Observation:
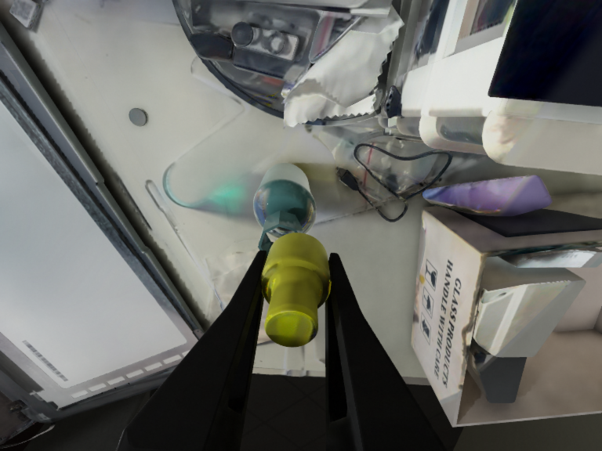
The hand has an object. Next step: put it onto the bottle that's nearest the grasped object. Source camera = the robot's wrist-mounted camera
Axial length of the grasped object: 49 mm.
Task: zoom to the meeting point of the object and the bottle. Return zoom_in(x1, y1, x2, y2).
zoom_in(200, 200, 370, 370)
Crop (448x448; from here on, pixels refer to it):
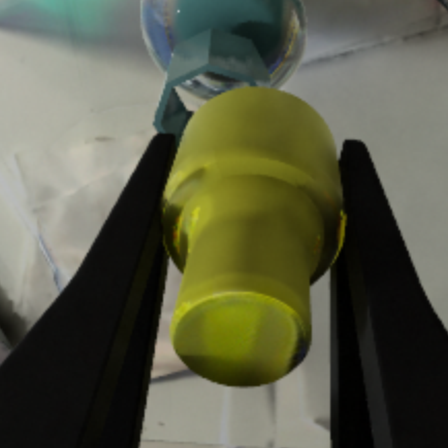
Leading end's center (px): (258, 158)
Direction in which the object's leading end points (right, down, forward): [0.04, -0.34, 0.94]
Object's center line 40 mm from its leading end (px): (244, 298)
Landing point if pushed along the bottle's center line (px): (256, 125)
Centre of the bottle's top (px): (213, 119)
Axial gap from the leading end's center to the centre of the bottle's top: 13.9 mm

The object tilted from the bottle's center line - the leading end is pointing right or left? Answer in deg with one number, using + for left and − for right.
-3.9

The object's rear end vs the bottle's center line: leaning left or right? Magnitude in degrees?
Left, 3.9°

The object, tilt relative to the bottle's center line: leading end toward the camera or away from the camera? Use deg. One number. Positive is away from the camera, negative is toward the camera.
1.3
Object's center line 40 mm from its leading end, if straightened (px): (264, 304)
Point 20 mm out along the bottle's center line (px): (209, 169)
